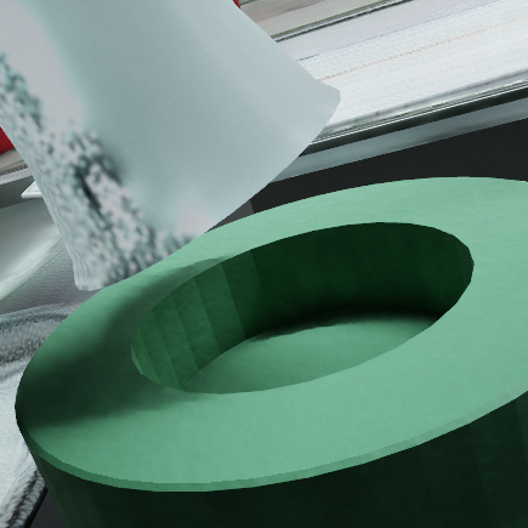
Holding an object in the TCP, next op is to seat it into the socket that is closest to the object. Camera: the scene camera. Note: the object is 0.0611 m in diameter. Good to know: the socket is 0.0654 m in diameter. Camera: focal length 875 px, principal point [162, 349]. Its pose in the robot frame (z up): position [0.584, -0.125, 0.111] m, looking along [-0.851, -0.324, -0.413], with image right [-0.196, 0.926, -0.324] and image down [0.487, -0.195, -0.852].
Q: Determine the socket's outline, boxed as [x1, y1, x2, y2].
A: [130, 222, 473, 393]

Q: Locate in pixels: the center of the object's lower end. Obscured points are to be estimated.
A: [201, 186]

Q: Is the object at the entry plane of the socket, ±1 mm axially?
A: no

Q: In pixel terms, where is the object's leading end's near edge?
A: [207, 231]

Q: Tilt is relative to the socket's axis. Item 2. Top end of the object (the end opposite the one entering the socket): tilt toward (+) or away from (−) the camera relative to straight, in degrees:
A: -3°

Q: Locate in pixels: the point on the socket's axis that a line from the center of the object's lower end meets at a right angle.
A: [259, 184]

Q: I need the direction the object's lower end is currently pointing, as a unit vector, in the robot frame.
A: [-0.02, 0.30, -0.95]

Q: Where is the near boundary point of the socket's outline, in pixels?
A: [324, 377]

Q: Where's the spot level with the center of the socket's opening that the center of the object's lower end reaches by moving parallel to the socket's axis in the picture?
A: [236, 292]

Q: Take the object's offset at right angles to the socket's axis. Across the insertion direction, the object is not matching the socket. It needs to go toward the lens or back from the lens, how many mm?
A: Toward the lens, 11 mm.

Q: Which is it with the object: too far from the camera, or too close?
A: Too far from the camera, 11 mm.

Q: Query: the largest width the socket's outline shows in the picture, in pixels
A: 354

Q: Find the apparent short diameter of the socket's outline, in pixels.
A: 144

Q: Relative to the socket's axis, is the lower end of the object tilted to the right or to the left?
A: right

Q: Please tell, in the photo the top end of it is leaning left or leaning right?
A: left

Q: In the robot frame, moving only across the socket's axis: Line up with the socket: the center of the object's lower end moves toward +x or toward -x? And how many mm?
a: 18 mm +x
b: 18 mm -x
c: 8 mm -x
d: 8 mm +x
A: d

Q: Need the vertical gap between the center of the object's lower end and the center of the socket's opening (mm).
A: 23

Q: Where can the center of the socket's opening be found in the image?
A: [293, 297]

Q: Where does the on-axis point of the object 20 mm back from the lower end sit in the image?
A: [138, 100]

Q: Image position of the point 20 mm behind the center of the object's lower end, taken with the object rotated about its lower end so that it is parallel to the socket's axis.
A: [167, 85]

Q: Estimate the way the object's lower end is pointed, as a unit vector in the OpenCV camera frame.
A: [0.59, 0.74, 0.32]

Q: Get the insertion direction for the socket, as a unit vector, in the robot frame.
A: [0.00, 0.00, -1.00]
